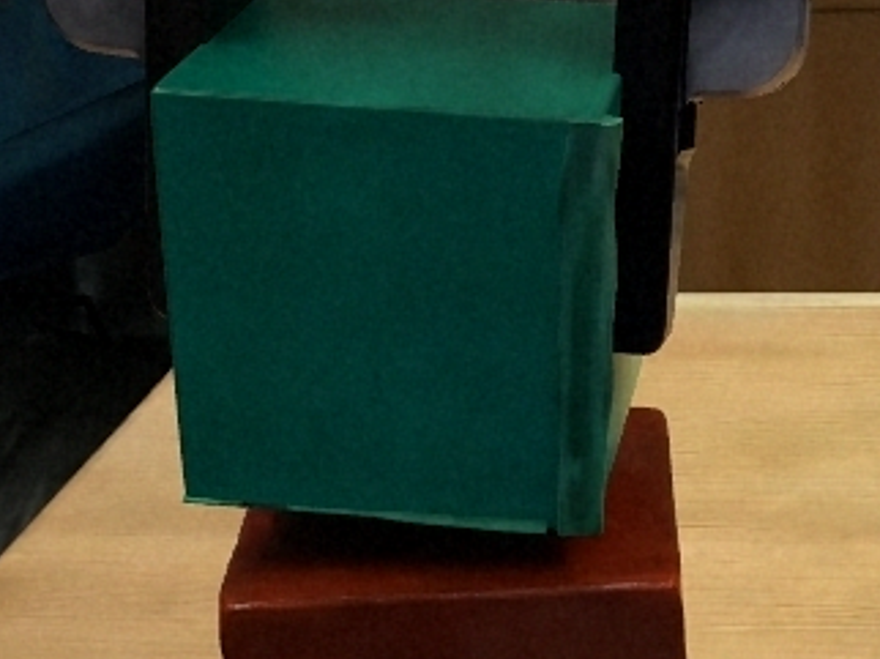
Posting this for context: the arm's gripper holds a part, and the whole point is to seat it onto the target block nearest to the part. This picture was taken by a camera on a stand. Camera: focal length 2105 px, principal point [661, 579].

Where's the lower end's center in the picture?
[431, 433]
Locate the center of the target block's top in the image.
[459, 493]
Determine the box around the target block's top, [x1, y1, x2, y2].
[207, 401, 683, 604]
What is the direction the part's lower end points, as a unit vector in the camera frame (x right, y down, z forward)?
[-0.03, 0.87, 0.50]
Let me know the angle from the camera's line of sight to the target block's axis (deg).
66.1°
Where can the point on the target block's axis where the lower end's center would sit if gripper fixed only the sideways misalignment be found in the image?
[453, 433]
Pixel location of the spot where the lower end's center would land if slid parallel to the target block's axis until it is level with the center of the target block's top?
[437, 493]
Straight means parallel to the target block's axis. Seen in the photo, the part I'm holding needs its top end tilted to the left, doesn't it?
Yes
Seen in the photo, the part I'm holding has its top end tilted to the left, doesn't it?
No
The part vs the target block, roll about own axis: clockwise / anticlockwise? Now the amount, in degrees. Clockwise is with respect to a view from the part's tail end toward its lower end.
Clockwise, 7.7°
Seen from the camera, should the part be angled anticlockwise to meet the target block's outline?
Yes
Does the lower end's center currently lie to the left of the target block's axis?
Yes
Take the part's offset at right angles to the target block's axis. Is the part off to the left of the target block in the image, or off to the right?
It's off to the left.
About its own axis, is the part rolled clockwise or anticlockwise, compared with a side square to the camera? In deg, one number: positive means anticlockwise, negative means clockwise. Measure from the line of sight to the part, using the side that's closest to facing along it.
-12.2
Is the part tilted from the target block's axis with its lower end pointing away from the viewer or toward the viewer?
Away
